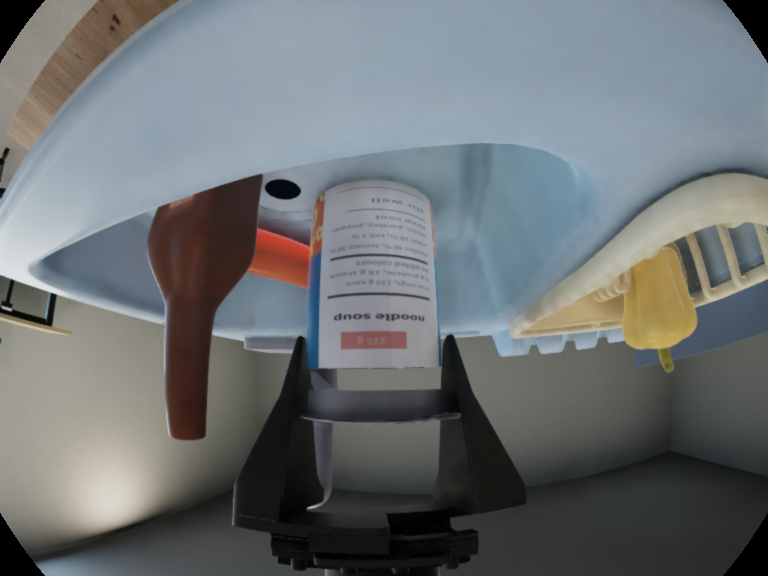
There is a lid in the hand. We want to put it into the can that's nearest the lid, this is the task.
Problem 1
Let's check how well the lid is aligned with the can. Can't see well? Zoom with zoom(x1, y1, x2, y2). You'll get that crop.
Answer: zoom(250, 240, 480, 470)
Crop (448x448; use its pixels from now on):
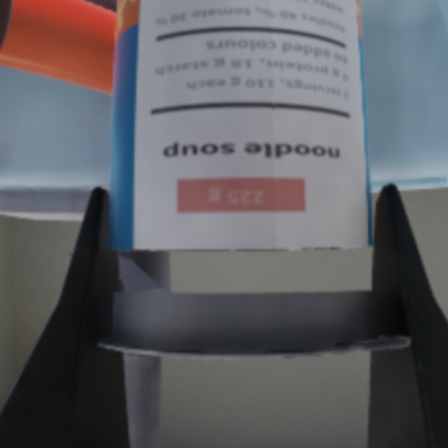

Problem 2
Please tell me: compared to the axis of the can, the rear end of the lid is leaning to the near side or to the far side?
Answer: Near side
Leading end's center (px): [245, 295]
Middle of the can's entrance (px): [241, 250]
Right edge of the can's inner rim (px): [366, 246]
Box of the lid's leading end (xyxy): [114, 289, 375, 297]
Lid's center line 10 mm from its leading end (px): [245, 338]
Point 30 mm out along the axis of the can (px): [243, 374]
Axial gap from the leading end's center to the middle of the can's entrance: 10.4 mm
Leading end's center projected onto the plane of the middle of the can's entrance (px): [244, 250]
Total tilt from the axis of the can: 5 degrees
